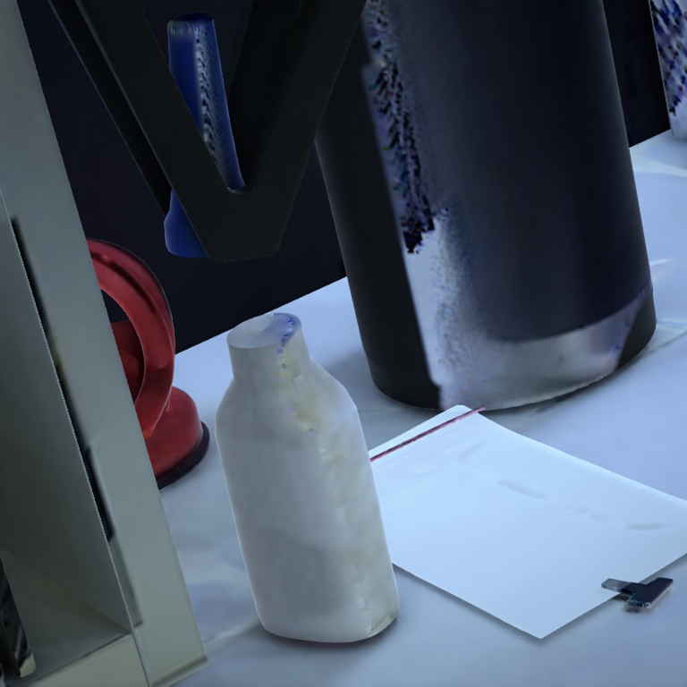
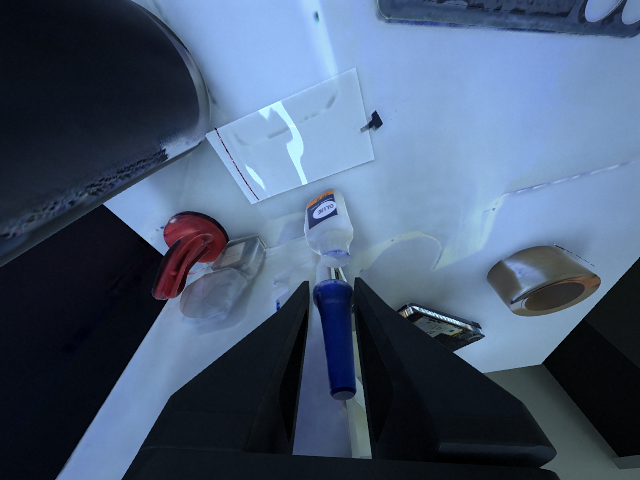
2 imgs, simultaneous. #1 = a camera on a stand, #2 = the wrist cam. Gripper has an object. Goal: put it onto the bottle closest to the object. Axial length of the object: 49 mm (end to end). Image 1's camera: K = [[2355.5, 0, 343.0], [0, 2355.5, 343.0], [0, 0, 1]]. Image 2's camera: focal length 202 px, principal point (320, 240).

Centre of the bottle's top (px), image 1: (263, 329)
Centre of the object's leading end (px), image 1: (216, 240)
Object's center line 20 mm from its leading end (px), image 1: (202, 152)
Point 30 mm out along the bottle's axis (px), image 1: (230, 203)
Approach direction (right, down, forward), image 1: [0.22, 0.90, 0.37]
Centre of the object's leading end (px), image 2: (332, 292)
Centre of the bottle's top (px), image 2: (336, 259)
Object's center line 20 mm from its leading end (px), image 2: (336, 324)
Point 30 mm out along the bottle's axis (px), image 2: (342, 300)
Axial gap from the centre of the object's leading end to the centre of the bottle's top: 21 mm
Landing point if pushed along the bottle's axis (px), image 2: (329, 264)
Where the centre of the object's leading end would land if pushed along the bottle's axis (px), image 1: (239, 330)

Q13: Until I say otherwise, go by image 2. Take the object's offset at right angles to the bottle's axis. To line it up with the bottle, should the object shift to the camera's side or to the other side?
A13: the camera's side

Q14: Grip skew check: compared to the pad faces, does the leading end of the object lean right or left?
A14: Left

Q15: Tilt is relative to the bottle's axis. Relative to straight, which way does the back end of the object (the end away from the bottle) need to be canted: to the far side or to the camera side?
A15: Far side

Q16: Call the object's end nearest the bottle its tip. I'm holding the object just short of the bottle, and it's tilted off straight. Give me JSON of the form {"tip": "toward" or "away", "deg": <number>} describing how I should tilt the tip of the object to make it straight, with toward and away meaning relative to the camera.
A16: {"tip": "toward", "deg": 6}

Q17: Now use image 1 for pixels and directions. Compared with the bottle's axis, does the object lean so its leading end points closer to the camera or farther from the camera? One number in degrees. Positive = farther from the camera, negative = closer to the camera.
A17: -1
